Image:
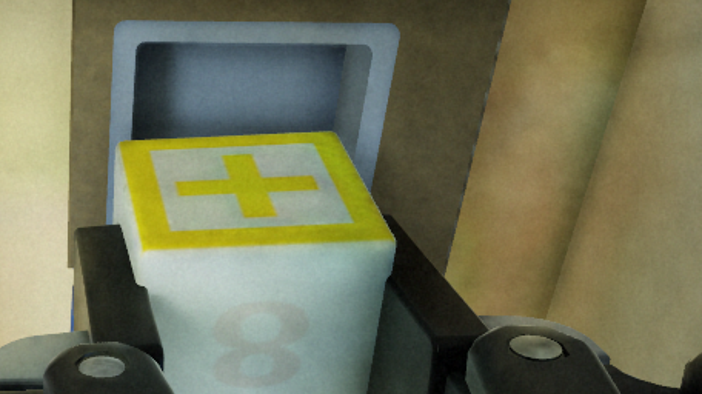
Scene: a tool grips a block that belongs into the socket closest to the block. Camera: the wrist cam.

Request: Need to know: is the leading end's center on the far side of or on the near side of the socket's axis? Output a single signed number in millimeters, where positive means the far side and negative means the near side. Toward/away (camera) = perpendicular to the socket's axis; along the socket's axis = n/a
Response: 9.8
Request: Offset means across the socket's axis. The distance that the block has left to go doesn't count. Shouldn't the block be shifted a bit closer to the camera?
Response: Yes
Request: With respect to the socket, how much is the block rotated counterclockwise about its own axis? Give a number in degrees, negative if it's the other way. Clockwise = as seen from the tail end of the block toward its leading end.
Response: 1
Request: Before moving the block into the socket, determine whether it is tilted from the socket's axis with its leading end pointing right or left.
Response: Left
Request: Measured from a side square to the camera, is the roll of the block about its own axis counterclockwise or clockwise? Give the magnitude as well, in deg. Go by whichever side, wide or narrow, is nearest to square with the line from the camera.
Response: Clockwise, 19°
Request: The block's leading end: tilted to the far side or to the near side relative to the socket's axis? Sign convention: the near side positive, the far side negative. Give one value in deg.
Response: -2
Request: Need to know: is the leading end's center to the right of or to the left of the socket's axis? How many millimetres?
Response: Left, 4.5 mm
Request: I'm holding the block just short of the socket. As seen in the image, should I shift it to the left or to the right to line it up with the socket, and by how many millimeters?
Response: To the right, 4.5 mm
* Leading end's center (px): (218, 228)
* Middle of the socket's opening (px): (242, 144)
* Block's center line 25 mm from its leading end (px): (253, 334)
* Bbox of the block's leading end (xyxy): [109, 127, 337, 319]
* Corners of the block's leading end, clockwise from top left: (114, 136), (337, 127), (312, 312), (109, 319)
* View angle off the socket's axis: 31°
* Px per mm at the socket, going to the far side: 6.3
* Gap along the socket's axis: 5.3 mm
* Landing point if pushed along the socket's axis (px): (216, 207)
